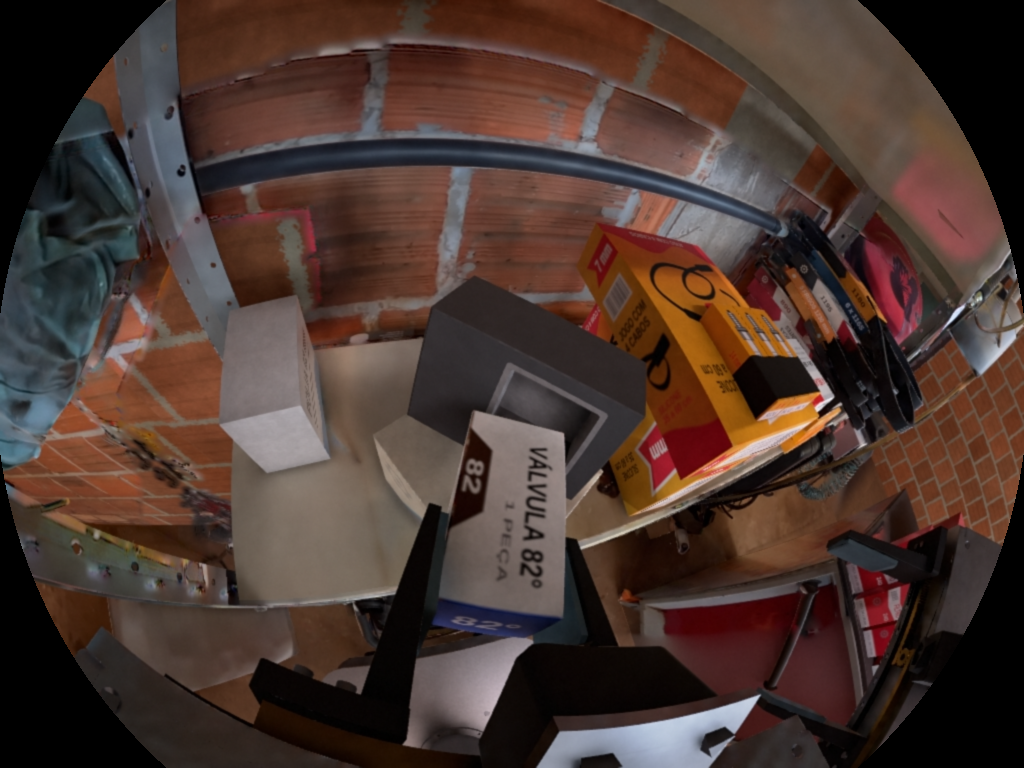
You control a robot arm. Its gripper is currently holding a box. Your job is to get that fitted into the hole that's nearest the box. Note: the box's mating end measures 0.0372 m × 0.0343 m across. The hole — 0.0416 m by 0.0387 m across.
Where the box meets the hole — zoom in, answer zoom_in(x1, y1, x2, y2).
zoom_in(370, 350, 750, 730)
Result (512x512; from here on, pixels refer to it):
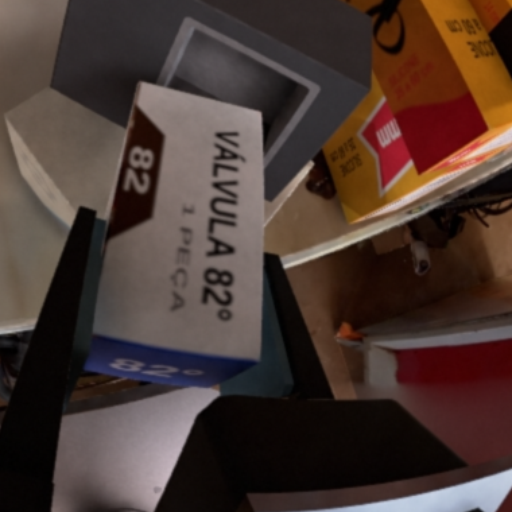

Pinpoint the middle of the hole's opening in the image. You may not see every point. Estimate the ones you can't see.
(228, 100)

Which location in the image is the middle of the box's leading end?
(188, 134)

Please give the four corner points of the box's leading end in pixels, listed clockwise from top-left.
(139, 79), (267, 111), (229, 177), (119, 152)

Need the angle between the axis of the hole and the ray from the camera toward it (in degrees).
43

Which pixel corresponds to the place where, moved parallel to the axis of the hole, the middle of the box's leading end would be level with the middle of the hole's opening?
(204, 100)

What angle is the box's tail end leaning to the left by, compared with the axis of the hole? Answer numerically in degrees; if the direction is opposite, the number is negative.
-14

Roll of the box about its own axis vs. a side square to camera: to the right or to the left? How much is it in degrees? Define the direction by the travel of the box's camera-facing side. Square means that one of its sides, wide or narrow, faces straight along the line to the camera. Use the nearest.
11° right

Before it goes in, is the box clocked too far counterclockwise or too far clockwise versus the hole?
counterclockwise

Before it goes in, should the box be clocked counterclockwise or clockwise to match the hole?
clockwise

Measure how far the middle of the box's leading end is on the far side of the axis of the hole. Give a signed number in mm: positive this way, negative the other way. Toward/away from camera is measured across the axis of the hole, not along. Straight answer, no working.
4

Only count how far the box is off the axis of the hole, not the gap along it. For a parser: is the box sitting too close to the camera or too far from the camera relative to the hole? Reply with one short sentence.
It is too far from the camera.

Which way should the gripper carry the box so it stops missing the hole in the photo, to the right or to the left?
It should carry it to the right.

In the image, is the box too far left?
Yes
